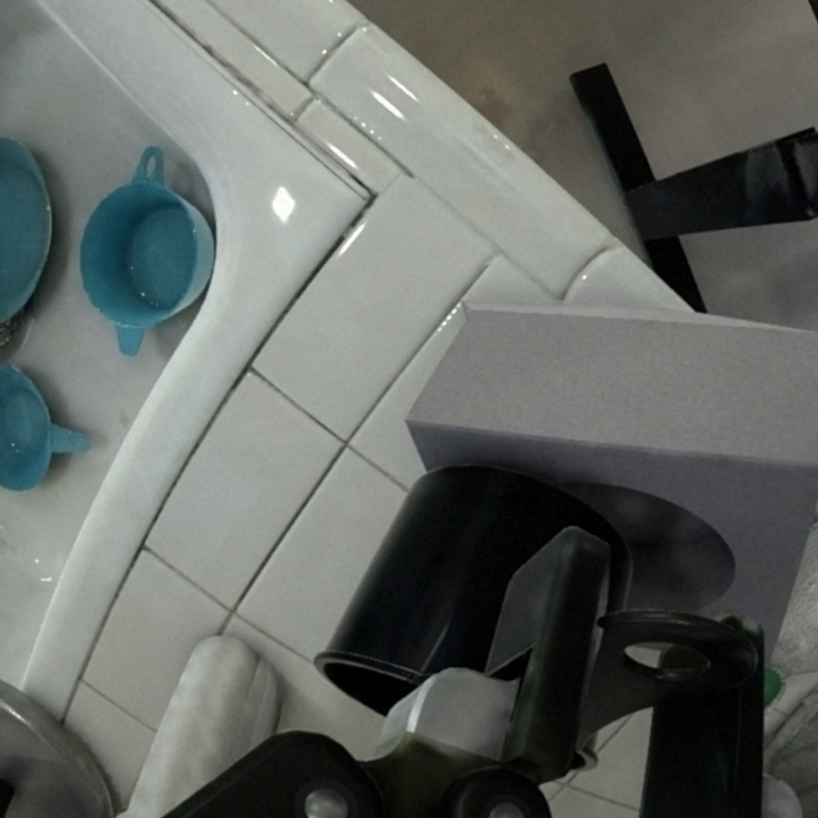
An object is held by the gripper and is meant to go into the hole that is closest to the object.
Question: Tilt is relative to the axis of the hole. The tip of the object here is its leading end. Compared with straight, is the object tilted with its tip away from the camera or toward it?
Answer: It's tilted with its tip toward the camera.
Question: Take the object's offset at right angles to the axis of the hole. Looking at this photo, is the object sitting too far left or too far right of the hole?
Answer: It's sitting too far left.
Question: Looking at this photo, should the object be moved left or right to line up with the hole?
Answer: It should be moved right.
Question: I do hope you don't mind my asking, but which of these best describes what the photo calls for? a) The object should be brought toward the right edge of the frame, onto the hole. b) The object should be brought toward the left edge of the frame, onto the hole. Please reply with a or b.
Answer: a
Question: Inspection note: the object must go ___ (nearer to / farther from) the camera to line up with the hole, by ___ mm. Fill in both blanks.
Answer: Farther from, 3.3 mm
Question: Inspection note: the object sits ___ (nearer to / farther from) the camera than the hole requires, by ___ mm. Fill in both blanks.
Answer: Nearer to, 3.3 mm
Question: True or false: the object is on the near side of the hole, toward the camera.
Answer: True
